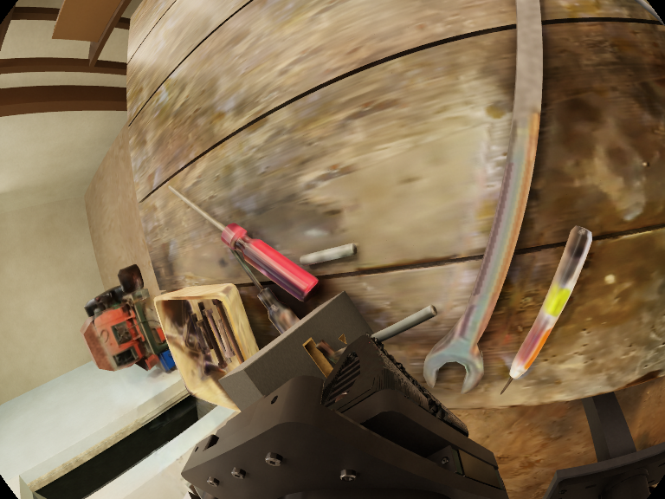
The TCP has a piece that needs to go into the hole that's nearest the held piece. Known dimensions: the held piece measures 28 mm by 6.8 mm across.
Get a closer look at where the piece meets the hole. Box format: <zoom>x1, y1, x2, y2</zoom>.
<zoom>290, 220, 500, 430</zoom>
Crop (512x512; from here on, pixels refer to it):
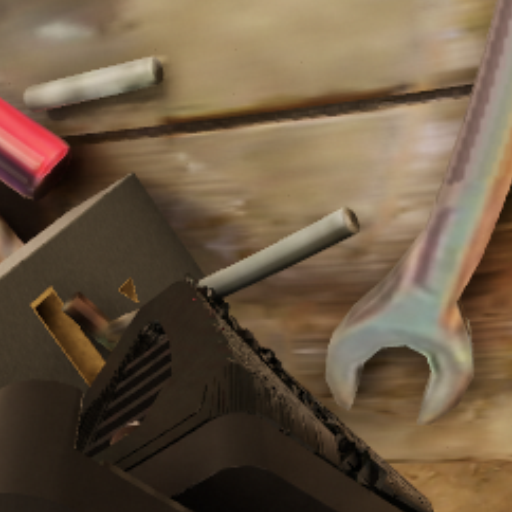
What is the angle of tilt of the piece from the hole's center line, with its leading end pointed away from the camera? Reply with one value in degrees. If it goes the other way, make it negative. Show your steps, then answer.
Leading end at [101, 337]
50 mm back along its center line: [239, 276]
If it were straight, that would be at [254, 269]
The difference has a component of 14.5 px toward the camera
At about 2.23 px/mm, that's 14.5 / 2.23 = 6.5 mm
Its back end leans asin(6.5 / 50) = 7° that way, so its leading end points away from the camera
So: 7
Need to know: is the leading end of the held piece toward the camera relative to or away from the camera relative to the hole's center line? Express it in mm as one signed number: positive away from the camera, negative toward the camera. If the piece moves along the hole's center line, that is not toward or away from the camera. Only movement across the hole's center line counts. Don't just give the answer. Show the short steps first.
Leading end at [101, 337], hole at [77, 346]
Gap along the axis ≈ 2.4 mm
Pushed straight in, it lands at [95, 339]
Its miss has a component of 19.2 px away from the camera
Scale that way ≈ 2.62 px/mm
Offset = 19.2 / 2.62 = 7.3 mm
So: 7.3
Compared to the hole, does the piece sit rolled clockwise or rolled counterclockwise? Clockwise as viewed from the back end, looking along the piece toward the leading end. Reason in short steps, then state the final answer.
Across its leading end, its midline runs from [63, 304] to [138, 367]
Matched to the hole, that would run from [70, 296] to [132, 376]
So it's rolled about 15° counterclockwise
So: Counterclockwise
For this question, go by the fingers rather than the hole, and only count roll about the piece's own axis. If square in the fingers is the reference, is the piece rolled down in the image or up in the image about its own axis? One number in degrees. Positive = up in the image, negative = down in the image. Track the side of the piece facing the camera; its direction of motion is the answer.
4
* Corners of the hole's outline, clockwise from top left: [33, 308], [53, 291], [118, 380], [101, 400]
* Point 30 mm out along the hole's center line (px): [162, 310]
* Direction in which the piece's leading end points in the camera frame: [-0.59, 0.52, 0.61]
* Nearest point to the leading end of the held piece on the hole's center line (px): [83, 343]
